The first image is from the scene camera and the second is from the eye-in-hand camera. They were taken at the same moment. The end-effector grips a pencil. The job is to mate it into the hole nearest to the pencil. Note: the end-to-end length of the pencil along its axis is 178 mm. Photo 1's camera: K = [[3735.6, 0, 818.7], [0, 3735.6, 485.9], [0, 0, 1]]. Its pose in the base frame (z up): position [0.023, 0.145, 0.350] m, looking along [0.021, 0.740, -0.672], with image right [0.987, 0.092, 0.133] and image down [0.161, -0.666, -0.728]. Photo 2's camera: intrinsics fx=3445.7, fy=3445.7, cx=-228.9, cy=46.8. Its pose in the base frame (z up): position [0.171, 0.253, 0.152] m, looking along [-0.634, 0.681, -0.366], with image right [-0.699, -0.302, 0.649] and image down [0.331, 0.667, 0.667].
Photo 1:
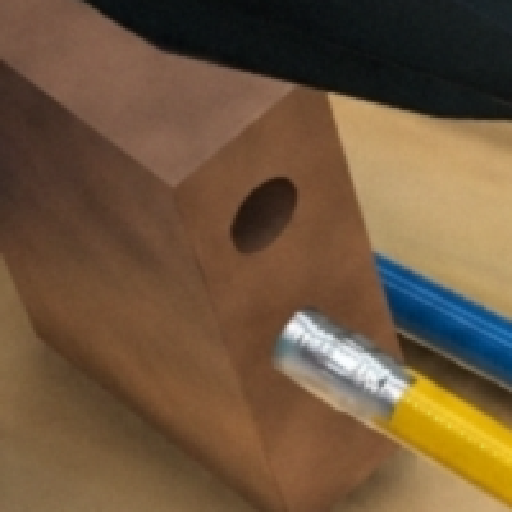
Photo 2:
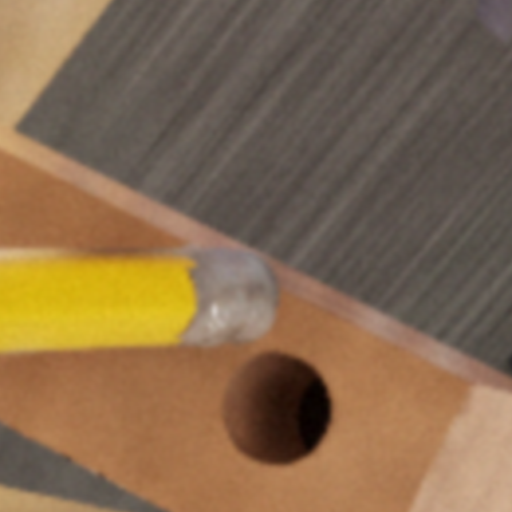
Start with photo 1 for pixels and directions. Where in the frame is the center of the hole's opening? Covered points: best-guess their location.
(263, 215)
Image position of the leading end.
(295, 338)
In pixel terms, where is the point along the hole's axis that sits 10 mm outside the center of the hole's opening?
(326, 262)
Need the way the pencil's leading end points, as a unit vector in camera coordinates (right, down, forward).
[-0.83, -0.50, 0.25]
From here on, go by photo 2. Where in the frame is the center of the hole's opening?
(276, 408)
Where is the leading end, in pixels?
(236, 296)
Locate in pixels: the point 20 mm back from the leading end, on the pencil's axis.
(121, 299)
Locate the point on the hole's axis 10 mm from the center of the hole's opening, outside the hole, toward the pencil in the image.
(246, 403)
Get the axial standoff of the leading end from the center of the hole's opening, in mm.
11.8
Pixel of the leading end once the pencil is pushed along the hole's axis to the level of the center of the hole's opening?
(271, 306)
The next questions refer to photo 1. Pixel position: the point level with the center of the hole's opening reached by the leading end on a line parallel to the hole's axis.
(220, 282)
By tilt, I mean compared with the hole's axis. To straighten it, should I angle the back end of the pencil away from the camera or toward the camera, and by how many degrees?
Toward the camera, 11 degrees
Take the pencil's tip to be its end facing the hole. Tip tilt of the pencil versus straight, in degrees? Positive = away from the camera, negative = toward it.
-11°
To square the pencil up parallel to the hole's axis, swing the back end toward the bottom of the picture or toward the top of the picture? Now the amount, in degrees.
5 degrees down
